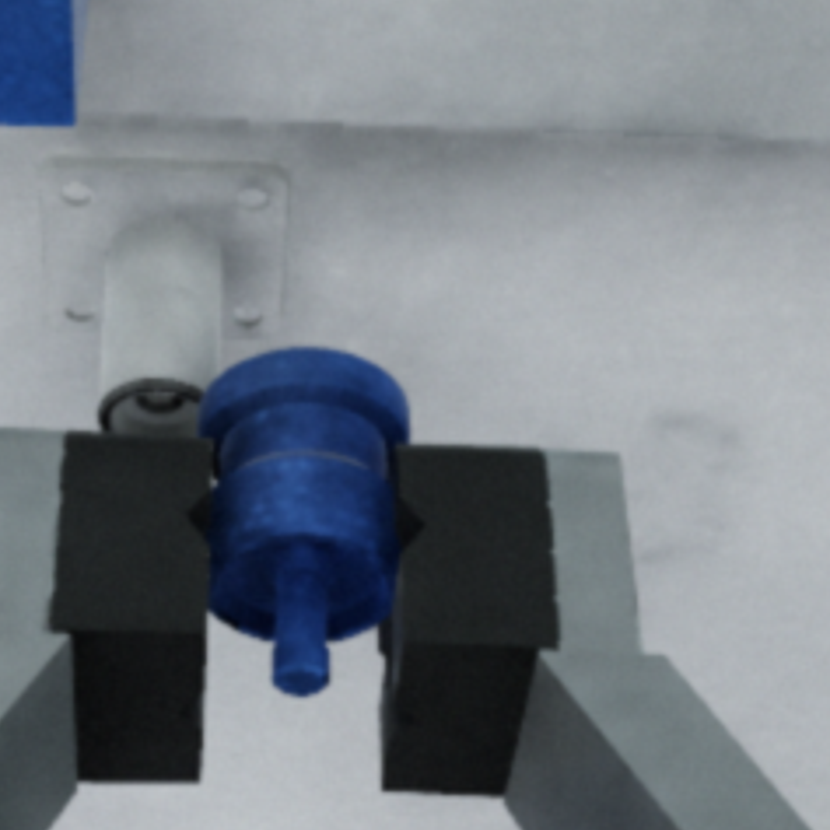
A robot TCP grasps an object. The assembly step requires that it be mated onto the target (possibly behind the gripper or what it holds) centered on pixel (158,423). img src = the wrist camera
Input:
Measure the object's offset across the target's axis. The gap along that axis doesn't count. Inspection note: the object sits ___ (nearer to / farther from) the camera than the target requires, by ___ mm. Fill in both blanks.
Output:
Nearer to, 1.9 mm
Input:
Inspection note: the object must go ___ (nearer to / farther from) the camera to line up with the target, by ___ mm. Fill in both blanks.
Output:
Farther from, 1.9 mm
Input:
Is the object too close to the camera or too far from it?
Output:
Too close
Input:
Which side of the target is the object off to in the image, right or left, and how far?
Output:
Right, 9.9 mm
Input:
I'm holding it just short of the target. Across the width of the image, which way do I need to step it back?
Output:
To the left.
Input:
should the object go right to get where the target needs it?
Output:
no
